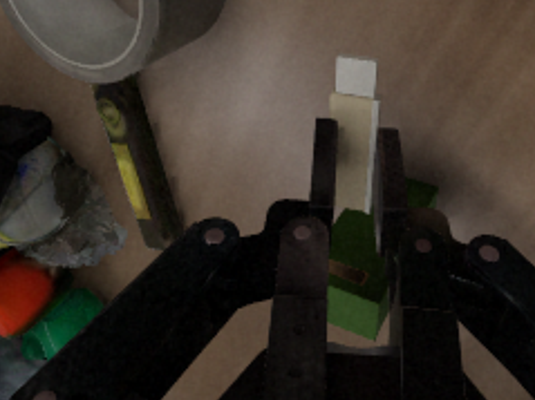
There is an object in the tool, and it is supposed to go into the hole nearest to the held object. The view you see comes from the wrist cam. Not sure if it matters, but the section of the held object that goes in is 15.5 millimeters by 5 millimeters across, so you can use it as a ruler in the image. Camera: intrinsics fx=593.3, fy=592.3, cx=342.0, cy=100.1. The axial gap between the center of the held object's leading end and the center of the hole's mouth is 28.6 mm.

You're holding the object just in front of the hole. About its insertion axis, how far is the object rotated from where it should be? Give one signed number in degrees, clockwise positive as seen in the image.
-10°

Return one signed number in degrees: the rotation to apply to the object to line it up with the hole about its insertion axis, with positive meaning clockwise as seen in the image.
10

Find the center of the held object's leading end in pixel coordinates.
(349, 205)

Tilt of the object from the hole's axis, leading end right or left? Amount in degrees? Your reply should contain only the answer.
1 degree right

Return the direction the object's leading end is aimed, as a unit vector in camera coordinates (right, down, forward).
[-0.04, 0.87, 0.49]

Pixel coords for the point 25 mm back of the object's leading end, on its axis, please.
(352, 144)

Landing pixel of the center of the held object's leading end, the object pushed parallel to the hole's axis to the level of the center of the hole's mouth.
(343, 268)

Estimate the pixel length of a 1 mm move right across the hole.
2.8

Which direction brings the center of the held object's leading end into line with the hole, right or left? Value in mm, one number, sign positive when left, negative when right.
0.3

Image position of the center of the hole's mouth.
(342, 270)

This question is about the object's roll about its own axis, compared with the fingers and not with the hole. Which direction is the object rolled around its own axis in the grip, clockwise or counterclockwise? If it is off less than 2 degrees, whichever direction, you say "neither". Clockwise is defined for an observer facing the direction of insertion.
Clockwise
